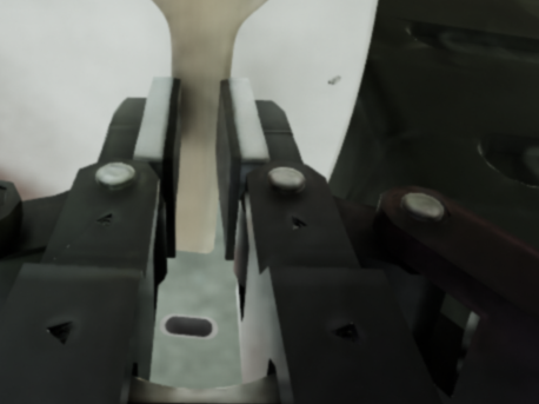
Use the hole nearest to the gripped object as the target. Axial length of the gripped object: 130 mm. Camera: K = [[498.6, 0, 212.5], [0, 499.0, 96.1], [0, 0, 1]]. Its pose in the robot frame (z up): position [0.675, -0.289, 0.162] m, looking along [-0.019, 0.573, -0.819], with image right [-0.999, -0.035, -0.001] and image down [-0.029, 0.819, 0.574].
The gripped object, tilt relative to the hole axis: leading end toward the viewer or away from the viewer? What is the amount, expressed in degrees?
6° away
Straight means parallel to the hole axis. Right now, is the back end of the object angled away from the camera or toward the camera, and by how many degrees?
Toward the camera, 6 degrees
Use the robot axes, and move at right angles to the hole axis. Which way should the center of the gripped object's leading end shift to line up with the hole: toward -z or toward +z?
+z
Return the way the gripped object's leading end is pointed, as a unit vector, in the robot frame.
[0.02, 0.99, -0.11]
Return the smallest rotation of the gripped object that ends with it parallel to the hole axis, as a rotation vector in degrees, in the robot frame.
[6, 0, 1]
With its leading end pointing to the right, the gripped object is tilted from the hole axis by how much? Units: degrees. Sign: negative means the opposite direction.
-1
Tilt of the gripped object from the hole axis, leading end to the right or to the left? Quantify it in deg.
1° left
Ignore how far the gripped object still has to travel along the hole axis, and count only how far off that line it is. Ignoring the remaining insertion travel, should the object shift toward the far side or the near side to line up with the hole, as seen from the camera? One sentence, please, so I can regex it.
It should shift toward the near side.
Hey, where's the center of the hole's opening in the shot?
[188, 326]
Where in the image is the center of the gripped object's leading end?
[191, 247]
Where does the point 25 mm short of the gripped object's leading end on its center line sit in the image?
[193, 197]
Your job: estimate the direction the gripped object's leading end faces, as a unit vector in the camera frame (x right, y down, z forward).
[-0.06, 0.75, 0.66]
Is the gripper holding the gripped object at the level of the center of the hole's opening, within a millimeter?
no
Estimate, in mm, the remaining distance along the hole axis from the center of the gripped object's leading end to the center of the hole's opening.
21.3 mm
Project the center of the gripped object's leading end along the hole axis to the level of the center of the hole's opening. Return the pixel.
[190, 288]
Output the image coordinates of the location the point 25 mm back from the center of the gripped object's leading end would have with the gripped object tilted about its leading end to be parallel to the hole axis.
[192, 190]
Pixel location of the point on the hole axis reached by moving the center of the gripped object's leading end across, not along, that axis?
[189, 285]
